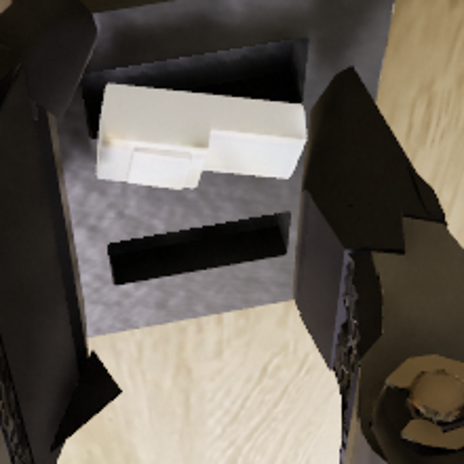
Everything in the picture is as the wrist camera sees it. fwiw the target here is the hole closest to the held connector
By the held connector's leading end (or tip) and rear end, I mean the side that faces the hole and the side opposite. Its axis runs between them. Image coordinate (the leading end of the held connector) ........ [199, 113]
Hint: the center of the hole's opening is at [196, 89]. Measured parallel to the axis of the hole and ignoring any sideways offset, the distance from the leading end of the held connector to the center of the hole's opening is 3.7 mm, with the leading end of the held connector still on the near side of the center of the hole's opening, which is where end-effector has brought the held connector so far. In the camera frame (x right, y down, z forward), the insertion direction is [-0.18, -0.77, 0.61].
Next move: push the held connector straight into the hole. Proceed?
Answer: Not yet. Swing the held connector's rear end 11° right, pivoting on its leading end. Twist it 11° counterclockwise, as seen from its rear end. Then push it straight in.

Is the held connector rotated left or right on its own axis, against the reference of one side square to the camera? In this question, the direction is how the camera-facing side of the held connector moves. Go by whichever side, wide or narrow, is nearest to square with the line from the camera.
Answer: right

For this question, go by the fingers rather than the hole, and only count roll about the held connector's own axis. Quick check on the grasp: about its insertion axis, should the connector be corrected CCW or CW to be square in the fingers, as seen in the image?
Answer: CCW

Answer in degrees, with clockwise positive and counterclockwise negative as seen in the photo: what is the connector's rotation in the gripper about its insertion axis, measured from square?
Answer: +12°
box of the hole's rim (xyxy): [79, 36, 309, 139]
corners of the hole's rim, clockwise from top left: [79, 74], [309, 36], [302, 103], [89, 139]
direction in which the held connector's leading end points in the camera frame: [0.01, -0.79, 0.61]
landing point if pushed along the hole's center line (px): [194, 93]
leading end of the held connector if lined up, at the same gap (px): [201, 110]
